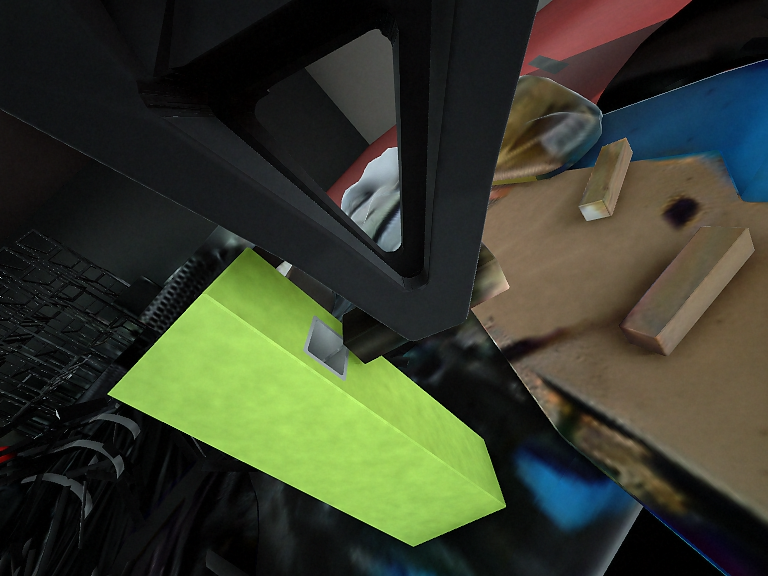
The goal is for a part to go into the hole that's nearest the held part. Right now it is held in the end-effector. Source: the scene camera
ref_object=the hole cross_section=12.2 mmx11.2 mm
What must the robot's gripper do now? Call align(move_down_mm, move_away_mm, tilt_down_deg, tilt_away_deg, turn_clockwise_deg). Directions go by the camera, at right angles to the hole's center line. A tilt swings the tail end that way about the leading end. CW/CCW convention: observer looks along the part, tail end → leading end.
align(-2.3, -5.4, -8, -6, 9)

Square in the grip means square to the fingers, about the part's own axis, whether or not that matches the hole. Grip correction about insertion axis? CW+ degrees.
+8°

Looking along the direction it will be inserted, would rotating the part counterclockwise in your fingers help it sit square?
No
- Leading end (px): [352, 339]
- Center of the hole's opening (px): [329, 346]
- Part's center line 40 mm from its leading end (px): [492, 262]
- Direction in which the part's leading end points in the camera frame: [-0.84, 0.49, 0.22]
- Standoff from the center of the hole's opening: 4 mm
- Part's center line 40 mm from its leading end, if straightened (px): [480, 242]
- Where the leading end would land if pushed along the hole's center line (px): [343, 347]
